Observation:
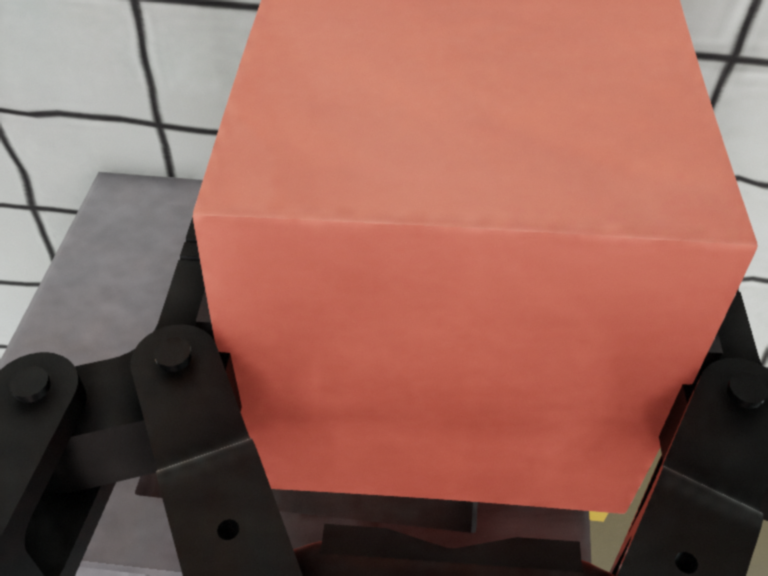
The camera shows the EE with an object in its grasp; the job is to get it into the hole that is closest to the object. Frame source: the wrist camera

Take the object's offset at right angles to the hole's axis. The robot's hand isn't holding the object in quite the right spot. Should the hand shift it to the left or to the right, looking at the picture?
It should shift it to the left.
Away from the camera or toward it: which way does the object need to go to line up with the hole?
away
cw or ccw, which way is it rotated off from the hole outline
ccw
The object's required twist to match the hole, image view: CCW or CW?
CW
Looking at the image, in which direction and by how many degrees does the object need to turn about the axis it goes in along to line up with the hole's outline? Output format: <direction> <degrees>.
clockwise 3
